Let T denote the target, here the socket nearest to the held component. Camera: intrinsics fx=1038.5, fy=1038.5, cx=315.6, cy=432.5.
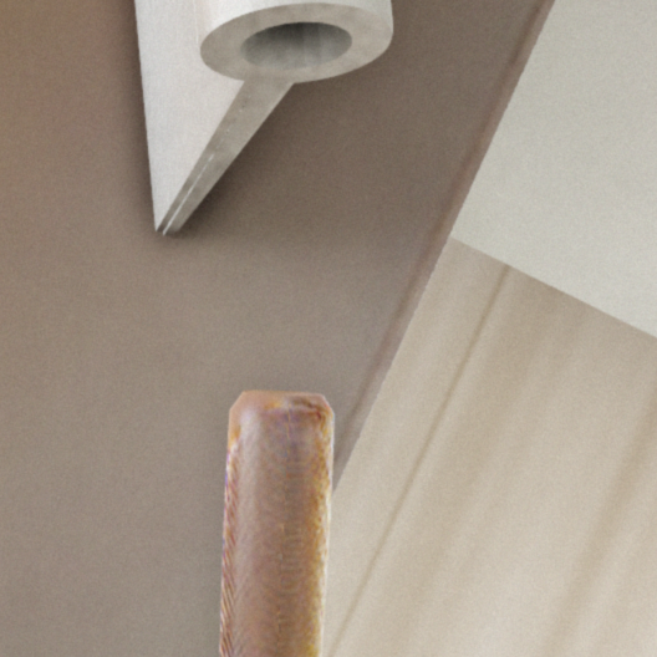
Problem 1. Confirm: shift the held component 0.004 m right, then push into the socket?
No. Tilt the held component's tail end 8° right and 8° closer to the camera, pivoting on its leading end. Then make that move, and guide it straight in.
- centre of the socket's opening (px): (296,46)
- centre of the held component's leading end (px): (283,393)
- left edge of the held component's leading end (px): (230,390)
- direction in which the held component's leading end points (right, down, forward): [0.05, -0.99, -0.10]
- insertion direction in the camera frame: [-0.09, -0.99, 0.04]
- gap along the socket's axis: 0.028 m
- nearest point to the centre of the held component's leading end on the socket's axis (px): (328,389)
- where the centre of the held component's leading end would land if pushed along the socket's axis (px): (251,49)
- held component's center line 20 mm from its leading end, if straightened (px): (307,644)
